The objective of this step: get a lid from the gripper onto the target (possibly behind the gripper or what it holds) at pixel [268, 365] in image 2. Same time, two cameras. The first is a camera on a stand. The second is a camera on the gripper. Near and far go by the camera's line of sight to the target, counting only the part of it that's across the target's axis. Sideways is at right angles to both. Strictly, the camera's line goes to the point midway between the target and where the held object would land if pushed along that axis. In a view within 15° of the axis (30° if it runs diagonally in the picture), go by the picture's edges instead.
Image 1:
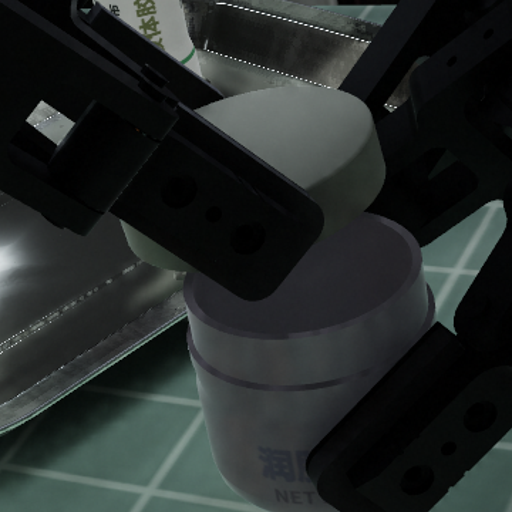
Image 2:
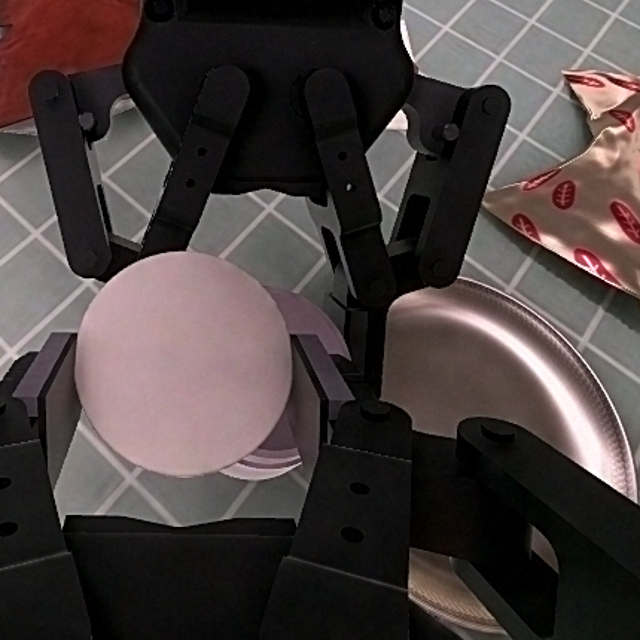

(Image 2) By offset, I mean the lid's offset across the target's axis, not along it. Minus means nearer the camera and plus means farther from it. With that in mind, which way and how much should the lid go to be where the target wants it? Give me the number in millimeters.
+10.8 mm
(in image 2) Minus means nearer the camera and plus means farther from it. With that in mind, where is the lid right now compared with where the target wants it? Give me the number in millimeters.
-10.8 mm
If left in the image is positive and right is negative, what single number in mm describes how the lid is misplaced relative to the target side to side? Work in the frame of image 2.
+20.0 mm
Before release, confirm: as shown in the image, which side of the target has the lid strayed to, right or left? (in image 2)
Left
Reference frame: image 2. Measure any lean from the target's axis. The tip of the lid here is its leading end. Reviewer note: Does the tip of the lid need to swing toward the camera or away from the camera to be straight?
The tip needs to swing 6° toward the camera.
